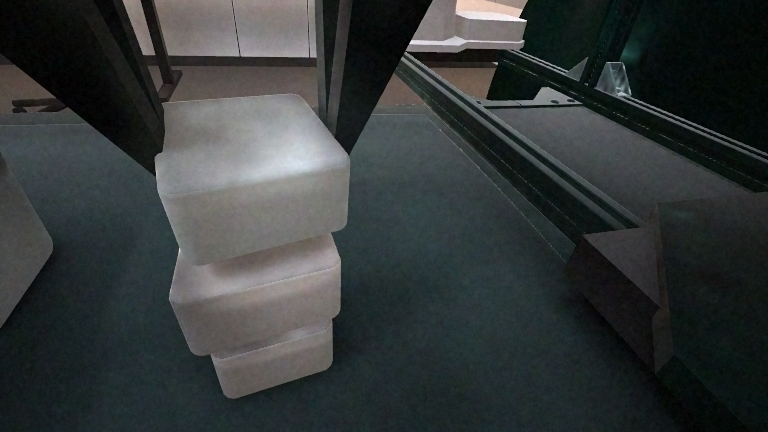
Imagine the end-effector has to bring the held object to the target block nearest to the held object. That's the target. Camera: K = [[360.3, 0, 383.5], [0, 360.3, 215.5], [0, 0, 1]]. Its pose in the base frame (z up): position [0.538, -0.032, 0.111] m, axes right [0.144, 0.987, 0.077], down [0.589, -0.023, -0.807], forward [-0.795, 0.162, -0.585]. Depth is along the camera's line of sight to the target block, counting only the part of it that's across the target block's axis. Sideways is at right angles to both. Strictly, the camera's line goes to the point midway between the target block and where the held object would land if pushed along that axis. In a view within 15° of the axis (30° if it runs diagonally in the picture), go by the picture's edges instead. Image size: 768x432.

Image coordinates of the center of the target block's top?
[256, 233]

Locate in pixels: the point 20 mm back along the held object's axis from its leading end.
[246, 136]

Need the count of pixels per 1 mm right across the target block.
3.8

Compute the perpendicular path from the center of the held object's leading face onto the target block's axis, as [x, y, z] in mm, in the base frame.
[5.6, -0.4, 0.0]

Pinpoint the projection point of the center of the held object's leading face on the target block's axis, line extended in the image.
[252, 211]

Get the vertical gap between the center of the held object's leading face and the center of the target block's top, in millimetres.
7.9 mm

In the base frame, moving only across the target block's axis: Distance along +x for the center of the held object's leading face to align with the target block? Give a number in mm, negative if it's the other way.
5.6

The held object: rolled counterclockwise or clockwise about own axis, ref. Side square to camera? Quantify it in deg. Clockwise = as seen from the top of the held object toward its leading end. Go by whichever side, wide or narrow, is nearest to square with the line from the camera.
counterclockwise, 7°

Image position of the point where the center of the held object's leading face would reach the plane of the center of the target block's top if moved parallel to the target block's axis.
[260, 221]

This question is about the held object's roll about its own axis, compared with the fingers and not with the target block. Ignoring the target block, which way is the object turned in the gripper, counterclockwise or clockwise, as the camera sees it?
It's turned counterclockwise in the gripper.

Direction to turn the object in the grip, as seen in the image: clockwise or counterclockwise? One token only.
clockwise

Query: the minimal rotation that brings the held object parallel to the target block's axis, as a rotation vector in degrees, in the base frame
[1, -6, 0]

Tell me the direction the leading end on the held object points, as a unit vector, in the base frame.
[-0.10, -0.01, -0.99]

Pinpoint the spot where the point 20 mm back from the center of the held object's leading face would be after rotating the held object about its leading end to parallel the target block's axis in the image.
[246, 132]

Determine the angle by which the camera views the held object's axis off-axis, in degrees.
51°

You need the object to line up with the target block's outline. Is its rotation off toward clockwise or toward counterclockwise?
It's off toward counterclockwise.

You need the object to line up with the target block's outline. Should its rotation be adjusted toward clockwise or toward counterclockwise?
It should be adjusted toward clockwise.

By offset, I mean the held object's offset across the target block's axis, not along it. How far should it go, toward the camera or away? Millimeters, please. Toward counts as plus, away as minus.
+5.4 mm

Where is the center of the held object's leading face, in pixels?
[257, 199]

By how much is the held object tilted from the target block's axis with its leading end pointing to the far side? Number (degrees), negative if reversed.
6

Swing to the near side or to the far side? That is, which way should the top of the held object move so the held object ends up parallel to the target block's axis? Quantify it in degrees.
far side, 6°
